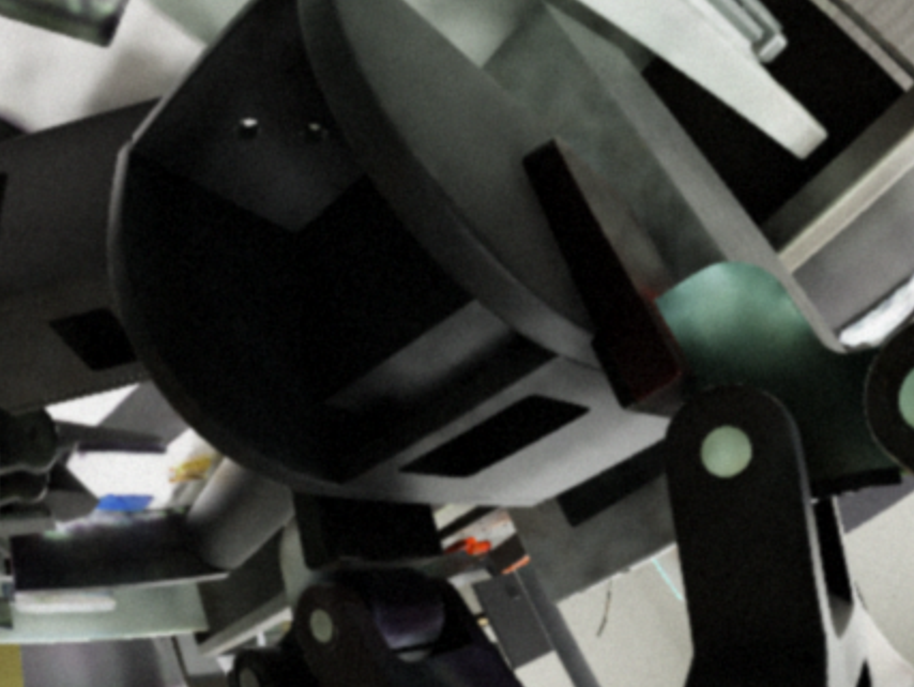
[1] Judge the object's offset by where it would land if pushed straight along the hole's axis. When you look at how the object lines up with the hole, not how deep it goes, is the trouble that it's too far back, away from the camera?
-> No

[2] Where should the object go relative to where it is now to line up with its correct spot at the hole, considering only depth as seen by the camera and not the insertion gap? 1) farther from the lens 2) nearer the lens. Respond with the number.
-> 1

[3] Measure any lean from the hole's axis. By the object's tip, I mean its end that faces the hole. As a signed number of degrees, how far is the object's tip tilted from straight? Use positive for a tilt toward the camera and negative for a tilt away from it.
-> -8°

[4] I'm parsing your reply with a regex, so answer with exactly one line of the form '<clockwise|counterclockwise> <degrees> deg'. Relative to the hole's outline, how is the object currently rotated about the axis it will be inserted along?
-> clockwise 2 deg

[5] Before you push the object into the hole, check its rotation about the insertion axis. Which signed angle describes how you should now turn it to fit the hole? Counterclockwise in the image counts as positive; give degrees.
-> +2°

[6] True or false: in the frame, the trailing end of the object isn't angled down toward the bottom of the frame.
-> True

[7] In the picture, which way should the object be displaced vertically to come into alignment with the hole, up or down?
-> Down

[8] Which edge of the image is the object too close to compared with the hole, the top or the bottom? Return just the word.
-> top
